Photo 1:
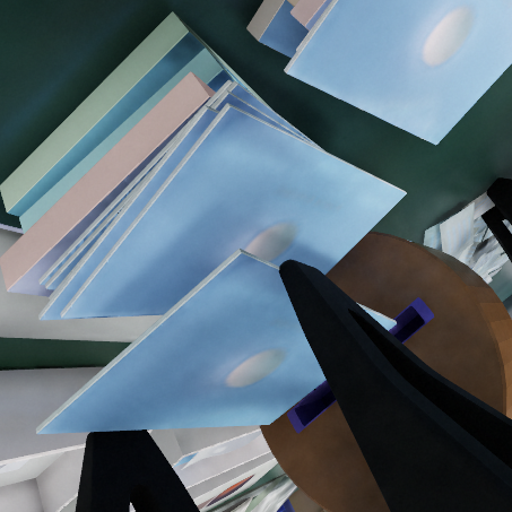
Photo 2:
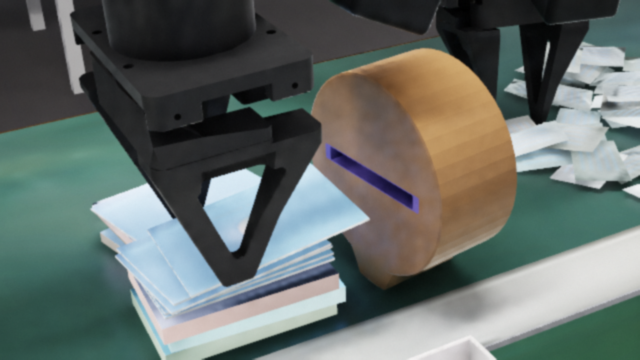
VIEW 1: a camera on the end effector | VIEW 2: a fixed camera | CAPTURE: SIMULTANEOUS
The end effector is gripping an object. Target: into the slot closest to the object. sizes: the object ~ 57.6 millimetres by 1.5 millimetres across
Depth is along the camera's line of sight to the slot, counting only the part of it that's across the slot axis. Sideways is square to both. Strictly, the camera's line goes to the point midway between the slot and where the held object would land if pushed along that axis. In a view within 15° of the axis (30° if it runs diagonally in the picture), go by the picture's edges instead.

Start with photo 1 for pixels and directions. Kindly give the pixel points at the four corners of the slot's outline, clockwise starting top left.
[293, 408], [411, 304], [425, 322], [303, 427]
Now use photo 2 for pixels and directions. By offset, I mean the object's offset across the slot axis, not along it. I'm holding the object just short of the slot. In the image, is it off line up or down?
down
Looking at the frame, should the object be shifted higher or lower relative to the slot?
Higher
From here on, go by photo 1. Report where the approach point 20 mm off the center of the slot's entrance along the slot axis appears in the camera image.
[330, 375]
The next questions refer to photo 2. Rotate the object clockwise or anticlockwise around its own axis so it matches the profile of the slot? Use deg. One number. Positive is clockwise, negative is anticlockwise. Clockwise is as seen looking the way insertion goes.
-1
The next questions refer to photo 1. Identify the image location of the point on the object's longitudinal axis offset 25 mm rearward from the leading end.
[293, 368]
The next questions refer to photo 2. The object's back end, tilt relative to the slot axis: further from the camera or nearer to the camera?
Further
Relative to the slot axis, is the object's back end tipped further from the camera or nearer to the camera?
Further
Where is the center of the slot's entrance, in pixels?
[369, 176]
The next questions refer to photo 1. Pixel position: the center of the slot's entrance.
[355, 368]
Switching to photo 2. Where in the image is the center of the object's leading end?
[338, 190]
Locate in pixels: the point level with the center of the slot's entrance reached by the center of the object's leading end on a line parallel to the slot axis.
[370, 177]
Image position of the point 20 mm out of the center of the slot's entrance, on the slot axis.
[335, 189]
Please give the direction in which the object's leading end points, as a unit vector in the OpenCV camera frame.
[0.88, -0.36, 0.32]
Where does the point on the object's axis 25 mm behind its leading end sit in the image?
[291, 210]
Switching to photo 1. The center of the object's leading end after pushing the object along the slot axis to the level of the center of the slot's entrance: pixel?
[354, 367]
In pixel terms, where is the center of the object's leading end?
[330, 373]
